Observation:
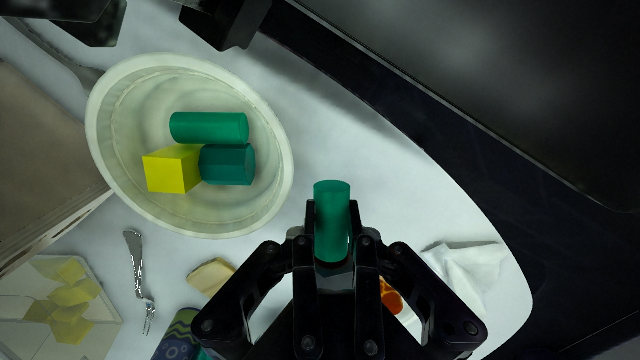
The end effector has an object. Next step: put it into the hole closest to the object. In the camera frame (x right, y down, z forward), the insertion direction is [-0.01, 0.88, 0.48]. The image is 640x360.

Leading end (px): [330, 251]
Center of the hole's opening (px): [330, 254]
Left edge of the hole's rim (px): [312, 253]
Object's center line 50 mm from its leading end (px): [331, 196]
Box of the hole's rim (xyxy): [312, 241, 348, 268]
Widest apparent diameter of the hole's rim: 36 px
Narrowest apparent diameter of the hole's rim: 27 px
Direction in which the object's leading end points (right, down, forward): [0.00, 0.94, 0.33]
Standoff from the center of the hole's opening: 3.6 mm
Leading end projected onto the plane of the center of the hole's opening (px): [330, 254]
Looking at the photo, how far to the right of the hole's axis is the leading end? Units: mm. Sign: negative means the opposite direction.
-0.3
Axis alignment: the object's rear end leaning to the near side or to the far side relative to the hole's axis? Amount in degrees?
Far side, 9 deg
